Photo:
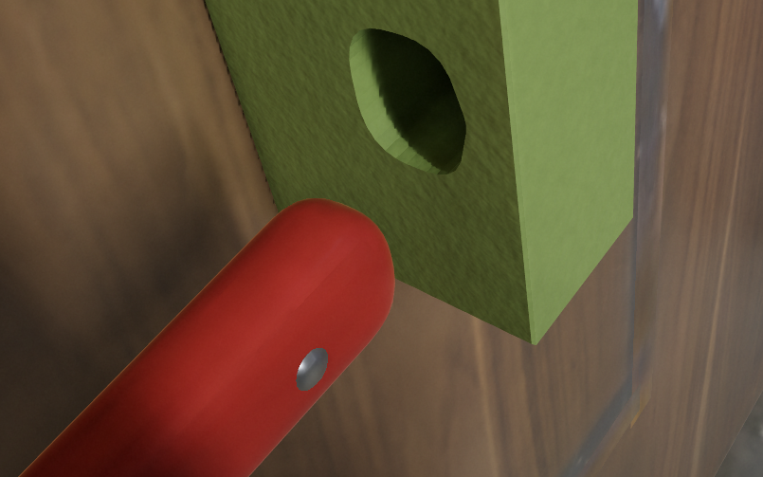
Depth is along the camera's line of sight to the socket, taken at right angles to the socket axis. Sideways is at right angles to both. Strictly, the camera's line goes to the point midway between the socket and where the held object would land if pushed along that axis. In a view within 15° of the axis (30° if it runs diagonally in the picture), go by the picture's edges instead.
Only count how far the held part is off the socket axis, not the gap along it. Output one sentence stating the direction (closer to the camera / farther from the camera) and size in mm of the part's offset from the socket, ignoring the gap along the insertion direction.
The part is 1.9 mm closer to the camera.

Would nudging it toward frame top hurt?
No

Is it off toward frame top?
No
